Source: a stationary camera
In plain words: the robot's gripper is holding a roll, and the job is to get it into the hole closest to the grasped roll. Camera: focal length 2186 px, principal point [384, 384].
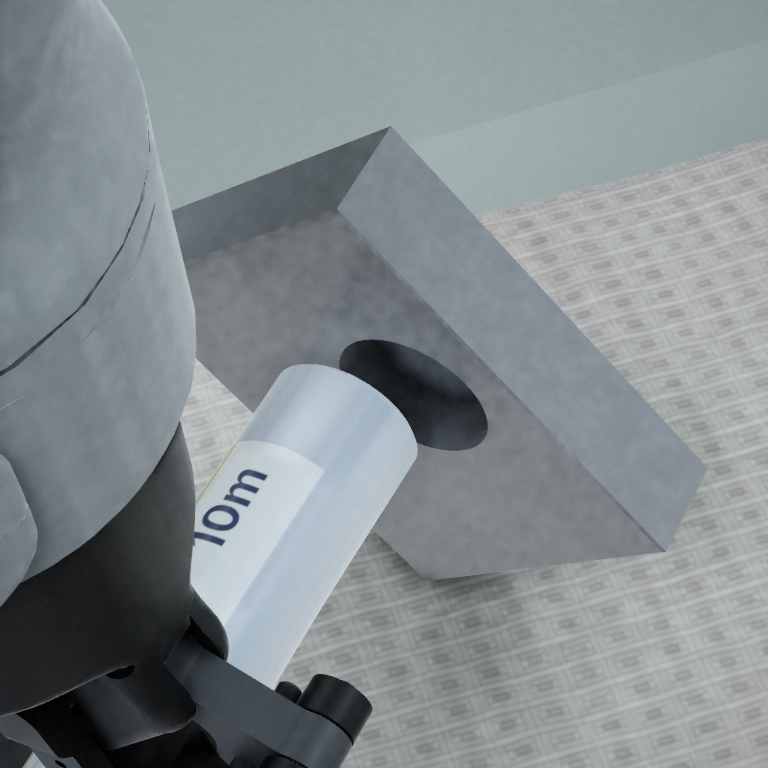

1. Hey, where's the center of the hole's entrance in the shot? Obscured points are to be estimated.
[412, 396]

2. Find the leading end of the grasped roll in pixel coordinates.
[349, 414]

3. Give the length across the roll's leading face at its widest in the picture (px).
159

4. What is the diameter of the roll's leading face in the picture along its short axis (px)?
75

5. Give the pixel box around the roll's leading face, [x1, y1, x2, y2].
[280, 359, 420, 466]

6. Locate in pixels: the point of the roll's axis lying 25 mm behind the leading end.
[298, 494]

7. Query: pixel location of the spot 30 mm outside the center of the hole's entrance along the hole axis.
[354, 494]

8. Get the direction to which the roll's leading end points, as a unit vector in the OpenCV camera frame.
[0.47, -0.74, 0.49]

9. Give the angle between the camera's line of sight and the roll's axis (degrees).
62

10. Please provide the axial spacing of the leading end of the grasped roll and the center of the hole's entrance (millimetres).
8.0

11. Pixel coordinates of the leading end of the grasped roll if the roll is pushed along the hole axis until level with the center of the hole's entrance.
[364, 389]

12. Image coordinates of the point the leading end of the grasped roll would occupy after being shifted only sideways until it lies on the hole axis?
[397, 421]

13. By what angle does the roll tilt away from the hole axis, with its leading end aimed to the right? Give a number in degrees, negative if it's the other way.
1

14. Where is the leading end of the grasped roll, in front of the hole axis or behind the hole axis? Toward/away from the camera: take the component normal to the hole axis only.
Behind

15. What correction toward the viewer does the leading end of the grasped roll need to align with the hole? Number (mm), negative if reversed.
9.0
